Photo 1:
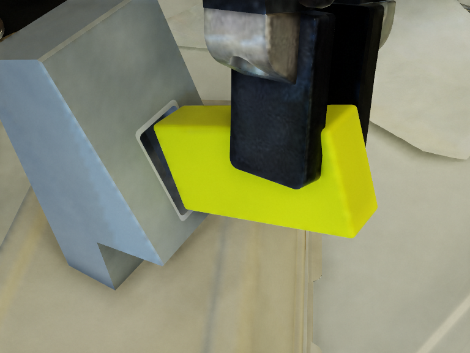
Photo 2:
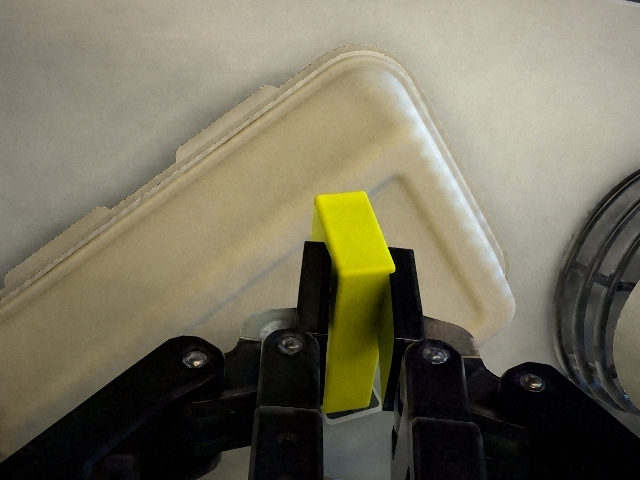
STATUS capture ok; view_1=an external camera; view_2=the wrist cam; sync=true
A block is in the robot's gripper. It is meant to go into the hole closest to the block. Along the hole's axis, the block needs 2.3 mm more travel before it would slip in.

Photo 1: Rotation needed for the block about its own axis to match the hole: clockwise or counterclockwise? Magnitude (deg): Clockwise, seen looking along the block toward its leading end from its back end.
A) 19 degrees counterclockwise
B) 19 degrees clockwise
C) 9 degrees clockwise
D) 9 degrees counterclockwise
D
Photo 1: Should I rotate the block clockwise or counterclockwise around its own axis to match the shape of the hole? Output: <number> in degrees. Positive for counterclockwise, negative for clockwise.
9
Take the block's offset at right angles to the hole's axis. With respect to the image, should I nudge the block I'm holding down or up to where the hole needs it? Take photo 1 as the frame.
down
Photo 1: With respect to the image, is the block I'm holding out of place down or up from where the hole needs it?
up
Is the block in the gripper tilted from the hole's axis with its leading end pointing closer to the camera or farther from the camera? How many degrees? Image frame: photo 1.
1 degree farther
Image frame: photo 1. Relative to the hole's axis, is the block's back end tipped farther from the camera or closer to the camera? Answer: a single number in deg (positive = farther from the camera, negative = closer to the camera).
-1
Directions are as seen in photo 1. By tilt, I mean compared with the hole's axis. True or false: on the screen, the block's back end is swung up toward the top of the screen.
True
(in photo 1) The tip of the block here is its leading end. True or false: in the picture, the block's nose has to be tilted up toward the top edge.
True
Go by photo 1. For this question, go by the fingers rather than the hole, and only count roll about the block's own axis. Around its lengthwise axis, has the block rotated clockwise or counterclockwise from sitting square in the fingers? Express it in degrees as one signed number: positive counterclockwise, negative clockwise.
15
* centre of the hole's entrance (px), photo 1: [178, 162]
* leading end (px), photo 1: [183, 158]
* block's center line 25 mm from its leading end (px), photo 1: [246, 163]
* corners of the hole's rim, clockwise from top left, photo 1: [138, 136], [174, 103], [212, 183], [181, 217]
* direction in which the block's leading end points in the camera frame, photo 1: [-0.75, -0.08, 0.66]
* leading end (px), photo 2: [334, 371]
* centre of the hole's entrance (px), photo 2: [334, 372]
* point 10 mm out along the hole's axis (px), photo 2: [337, 350]
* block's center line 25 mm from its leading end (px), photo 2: [341, 316]
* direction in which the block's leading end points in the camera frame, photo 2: [-0.07, 0.72, 0.69]
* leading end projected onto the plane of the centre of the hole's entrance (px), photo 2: [334, 376]
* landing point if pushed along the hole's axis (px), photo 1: [178, 157]
